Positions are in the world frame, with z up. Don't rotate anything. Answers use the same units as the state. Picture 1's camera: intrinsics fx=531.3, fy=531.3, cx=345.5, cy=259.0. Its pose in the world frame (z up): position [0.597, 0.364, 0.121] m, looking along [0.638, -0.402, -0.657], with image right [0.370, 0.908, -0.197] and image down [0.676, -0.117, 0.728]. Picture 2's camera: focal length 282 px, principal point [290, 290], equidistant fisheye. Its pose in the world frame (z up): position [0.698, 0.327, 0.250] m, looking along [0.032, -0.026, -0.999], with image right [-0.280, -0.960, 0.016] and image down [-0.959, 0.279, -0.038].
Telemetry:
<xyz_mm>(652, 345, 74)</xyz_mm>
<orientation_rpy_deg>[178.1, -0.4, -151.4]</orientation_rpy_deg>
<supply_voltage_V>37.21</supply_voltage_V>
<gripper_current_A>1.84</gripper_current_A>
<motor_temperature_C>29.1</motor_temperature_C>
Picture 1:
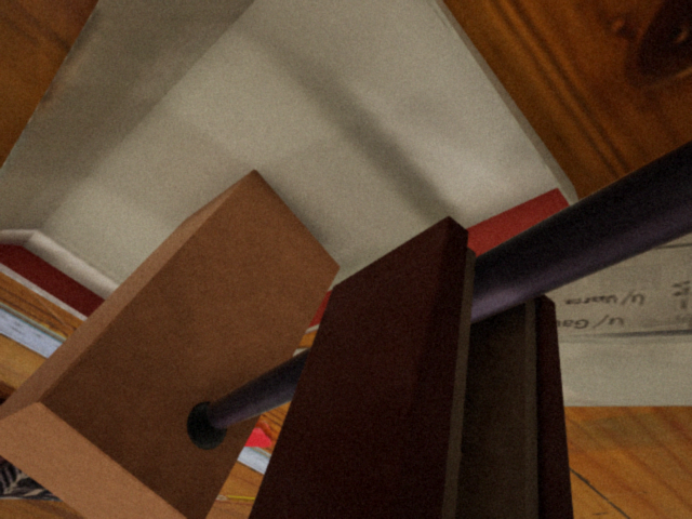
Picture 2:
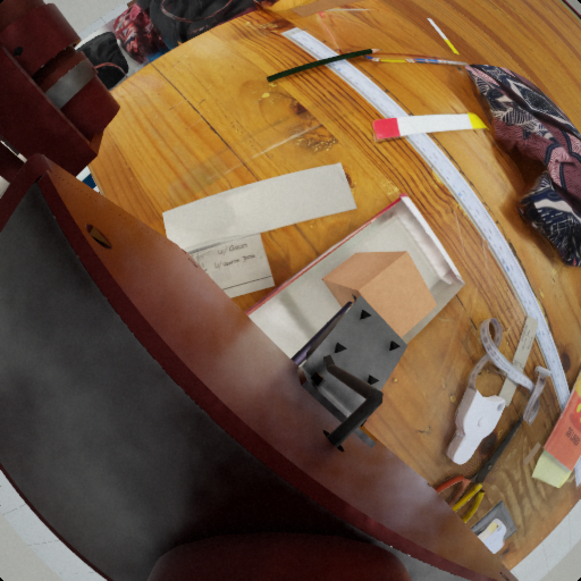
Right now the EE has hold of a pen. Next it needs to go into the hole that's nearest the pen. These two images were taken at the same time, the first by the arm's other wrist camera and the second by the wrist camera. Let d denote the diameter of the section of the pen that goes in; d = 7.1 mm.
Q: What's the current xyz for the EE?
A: (652, 345, 74)
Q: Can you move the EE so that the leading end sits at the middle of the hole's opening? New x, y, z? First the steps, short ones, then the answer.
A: Now at (652, 345, 74)
Move by (1, -3, 2)
x: 652 + 1 = 653
y: 345 - 3 = 342
z: 74 + 2 = 76
Answer: (653, 342, 76)
